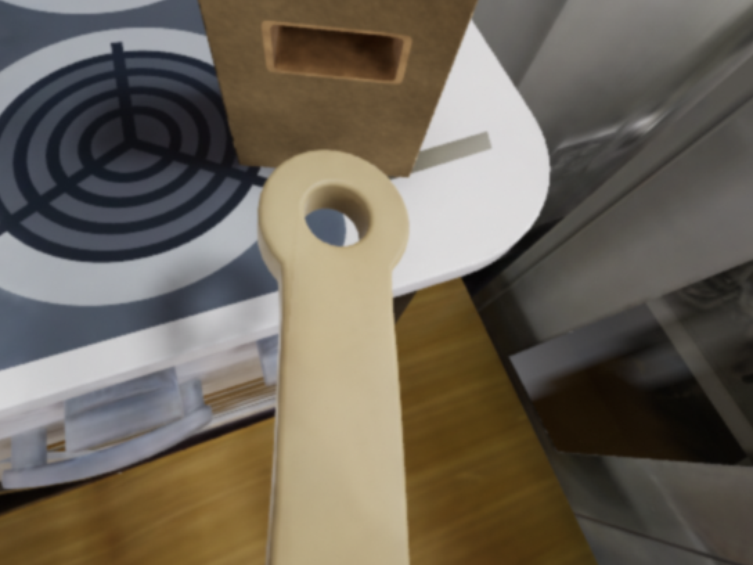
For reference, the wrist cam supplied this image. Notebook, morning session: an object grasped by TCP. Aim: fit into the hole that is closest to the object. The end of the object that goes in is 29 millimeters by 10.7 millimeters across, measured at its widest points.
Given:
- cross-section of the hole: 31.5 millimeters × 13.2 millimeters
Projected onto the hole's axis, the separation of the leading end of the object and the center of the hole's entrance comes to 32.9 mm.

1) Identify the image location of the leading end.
(332, 163)
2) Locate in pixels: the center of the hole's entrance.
(337, 54)
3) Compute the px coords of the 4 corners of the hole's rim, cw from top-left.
(269, 22), (405, 38), (394, 82), (274, 69)
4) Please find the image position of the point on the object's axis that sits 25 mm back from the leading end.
(331, 273)
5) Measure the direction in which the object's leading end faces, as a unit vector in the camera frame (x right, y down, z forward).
[-0.04, -0.91, 0.41]
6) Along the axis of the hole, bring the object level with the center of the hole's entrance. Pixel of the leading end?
(336, 54)
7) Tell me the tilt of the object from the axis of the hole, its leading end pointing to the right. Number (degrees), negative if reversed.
-1.7
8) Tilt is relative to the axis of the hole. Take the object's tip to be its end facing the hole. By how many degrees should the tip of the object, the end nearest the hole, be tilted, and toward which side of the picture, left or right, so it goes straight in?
1.7° to the right
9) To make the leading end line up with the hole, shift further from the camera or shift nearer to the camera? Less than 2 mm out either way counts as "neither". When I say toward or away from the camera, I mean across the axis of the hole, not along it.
neither
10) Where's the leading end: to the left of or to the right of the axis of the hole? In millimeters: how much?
0 mm
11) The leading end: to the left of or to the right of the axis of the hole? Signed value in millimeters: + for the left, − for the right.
0
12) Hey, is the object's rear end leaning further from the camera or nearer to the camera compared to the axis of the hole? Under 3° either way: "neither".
neither
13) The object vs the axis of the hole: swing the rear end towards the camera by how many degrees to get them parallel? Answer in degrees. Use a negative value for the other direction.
+0.3
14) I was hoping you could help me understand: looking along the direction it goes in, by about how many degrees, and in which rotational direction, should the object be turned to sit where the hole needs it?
7.8° counterclockwise
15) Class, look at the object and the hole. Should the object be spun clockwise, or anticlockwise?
anticlockwise
